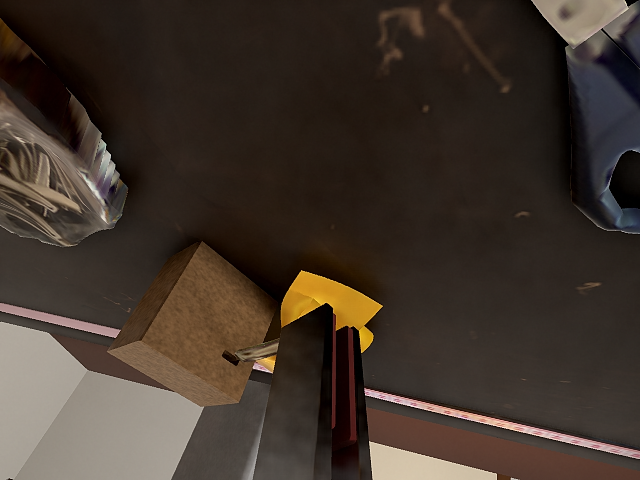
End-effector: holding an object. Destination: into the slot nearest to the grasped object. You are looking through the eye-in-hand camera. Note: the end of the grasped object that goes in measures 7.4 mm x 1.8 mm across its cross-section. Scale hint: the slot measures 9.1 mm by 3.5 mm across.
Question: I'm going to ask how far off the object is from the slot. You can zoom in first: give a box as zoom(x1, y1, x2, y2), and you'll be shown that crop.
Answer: zoom(180, 300, 280, 400)
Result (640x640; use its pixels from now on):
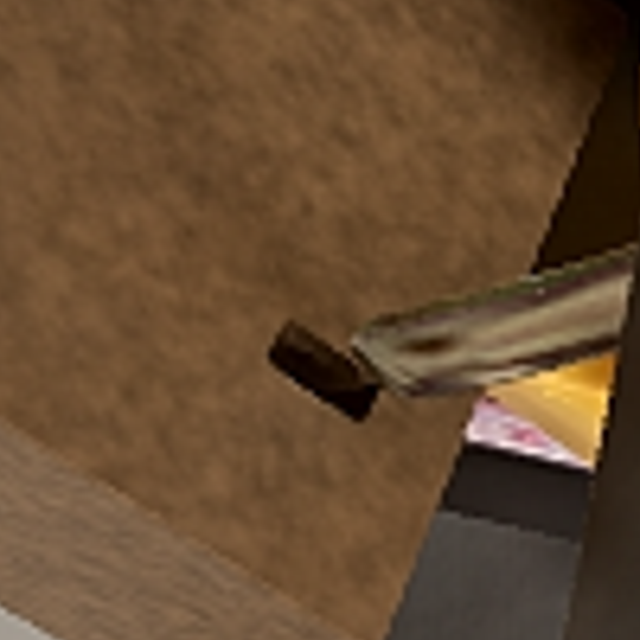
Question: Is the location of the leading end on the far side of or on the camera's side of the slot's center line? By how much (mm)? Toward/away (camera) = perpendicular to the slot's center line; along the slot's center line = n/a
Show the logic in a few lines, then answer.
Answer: Leading end at (371, 366), slot at (324, 372)
Gap along the axis ≈ 3.0 mm
Pushed straight in, it lands at (346, 372)
Its miss has a component of 20.8 px away from the camera
Scale that way ≈ 12.27 px/mm
Offset = 20.8 / 12.27 = 1.7 mm
Final answer: 1.7 mm to the far side
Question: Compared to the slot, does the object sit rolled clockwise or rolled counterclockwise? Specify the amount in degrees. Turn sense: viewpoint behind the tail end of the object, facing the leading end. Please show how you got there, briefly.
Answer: Across its leading end, its midline runs from (342, 336) to (400, 396)
Matched to the slot, that would run from (338, 344) to (404, 389)
So it's rolled about 12° clockwise
Final answer: 12° clockwise
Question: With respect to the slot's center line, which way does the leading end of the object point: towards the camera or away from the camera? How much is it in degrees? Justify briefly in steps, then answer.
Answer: If it were straight, the object would be seen about 36° from end-on
It's seen about 37° from end-on
Its tail end leans 37 - 36 = 1° away from the camera, so its leading end points towards the camera
Final answer: 1° towards
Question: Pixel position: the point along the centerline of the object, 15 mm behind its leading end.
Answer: (511, 333)
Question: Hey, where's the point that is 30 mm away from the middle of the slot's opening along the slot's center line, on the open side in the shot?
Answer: (607, 309)
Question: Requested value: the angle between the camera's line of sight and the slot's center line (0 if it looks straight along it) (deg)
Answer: 35
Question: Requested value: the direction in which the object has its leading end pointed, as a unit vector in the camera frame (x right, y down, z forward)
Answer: [-0.72, 0.31, 0.61]
